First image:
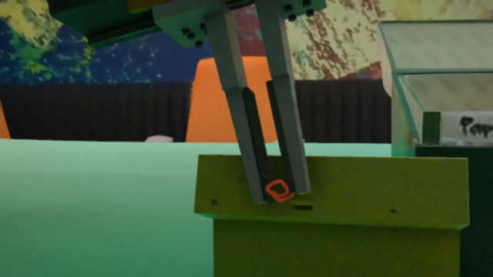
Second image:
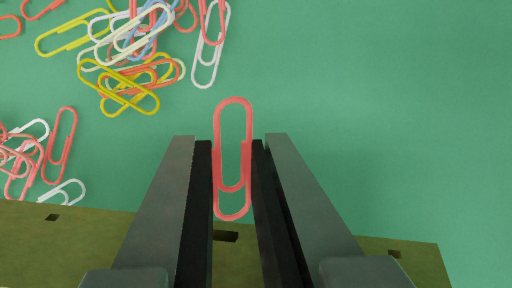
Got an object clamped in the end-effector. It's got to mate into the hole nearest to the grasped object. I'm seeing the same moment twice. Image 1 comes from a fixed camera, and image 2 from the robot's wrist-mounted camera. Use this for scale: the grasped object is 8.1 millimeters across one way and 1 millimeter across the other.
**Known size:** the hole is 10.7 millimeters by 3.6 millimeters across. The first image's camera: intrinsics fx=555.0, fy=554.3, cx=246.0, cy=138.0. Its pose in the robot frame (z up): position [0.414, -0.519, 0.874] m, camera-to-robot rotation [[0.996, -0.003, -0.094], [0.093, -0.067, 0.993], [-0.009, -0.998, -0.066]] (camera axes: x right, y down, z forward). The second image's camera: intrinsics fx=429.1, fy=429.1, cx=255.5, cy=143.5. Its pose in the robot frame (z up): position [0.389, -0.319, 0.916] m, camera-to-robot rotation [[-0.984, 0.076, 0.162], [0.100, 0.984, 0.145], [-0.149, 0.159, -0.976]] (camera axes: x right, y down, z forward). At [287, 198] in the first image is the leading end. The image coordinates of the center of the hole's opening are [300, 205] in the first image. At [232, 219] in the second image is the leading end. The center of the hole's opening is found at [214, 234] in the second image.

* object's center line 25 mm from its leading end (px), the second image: [230, 110]
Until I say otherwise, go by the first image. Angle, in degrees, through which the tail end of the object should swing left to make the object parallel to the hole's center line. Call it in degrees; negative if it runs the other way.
-1.0
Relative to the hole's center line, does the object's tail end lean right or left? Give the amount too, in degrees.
left, 1.0°
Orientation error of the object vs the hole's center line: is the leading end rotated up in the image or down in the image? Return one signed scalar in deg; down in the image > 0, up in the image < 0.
5.2
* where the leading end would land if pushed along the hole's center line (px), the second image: [233, 242]
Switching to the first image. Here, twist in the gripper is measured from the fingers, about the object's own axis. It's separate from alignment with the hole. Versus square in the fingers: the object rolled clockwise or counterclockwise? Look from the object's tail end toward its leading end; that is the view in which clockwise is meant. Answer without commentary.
counterclockwise
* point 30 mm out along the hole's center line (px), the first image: [288, 196]
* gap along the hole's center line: 6 mm
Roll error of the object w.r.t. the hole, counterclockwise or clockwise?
counterclockwise
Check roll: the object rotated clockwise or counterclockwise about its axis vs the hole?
counterclockwise
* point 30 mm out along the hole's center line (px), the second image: [208, 104]
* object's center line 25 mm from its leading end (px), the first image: [274, 184]
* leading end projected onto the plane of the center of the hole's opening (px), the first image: [289, 200]
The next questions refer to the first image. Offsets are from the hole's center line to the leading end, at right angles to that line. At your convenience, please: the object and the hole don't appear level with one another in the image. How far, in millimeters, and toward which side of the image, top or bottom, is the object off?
Toward the top, 2 mm
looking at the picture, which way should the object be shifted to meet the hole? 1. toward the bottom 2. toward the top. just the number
1
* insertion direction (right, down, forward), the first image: [0.24, 0.22, 0.95]
